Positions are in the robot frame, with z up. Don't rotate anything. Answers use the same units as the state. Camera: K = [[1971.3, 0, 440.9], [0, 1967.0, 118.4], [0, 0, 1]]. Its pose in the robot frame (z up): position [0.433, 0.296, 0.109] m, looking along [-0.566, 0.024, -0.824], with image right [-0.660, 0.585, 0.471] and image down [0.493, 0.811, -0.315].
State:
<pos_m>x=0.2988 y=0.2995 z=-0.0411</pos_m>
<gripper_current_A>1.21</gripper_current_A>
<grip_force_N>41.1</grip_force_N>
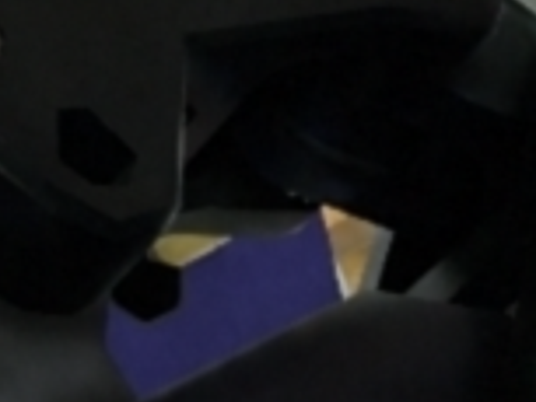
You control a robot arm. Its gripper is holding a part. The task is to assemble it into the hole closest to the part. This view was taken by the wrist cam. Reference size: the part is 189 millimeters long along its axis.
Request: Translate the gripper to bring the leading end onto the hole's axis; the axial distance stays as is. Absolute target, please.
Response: x=0.2962 y=0.3026 z=-0.0411

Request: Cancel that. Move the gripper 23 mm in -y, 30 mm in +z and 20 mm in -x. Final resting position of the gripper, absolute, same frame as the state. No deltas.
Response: x=0.2788 y=0.2765 z=-0.0111

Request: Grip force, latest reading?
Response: 41.1 N
